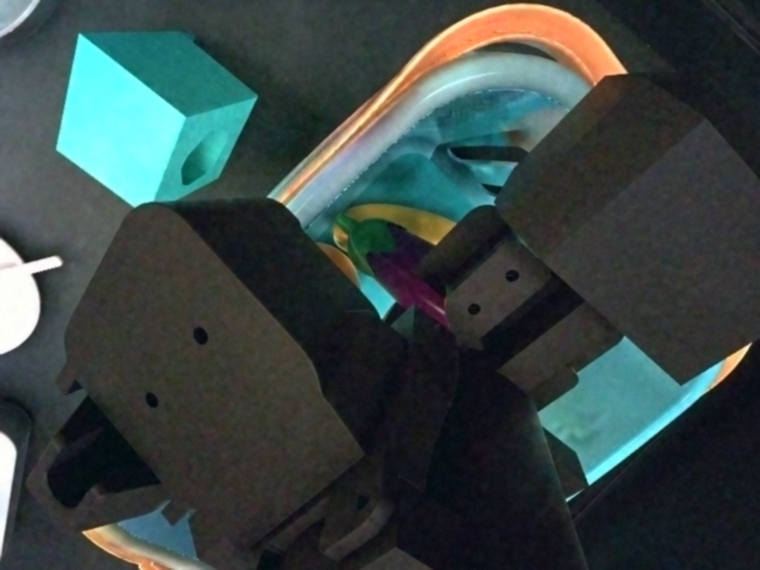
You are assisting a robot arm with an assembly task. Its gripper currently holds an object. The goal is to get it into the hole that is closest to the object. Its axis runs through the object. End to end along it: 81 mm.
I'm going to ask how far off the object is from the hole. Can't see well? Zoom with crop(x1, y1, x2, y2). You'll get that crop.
crop(120, 0, 490, 370)
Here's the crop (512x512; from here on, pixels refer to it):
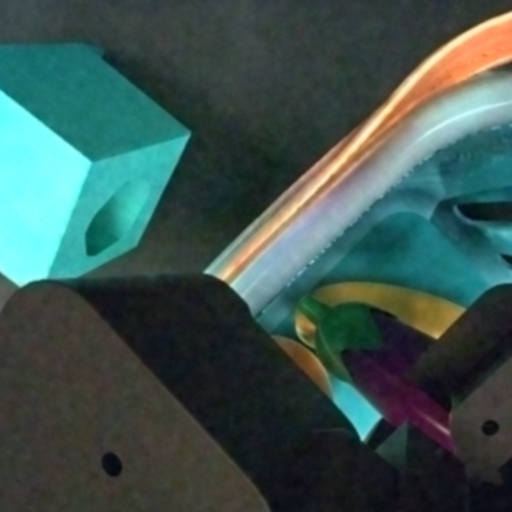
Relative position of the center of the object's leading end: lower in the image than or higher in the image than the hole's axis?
higher
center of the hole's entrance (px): (117, 217)
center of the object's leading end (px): (301, 301)
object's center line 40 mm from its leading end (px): (401, 372)
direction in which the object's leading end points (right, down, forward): [-0.81, -0.57, -0.12]
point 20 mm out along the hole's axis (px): (171, 258)
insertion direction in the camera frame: [-0.78, -0.61, -0.14]
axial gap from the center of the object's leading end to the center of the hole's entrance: 59.8 mm
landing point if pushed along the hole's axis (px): (147, 179)
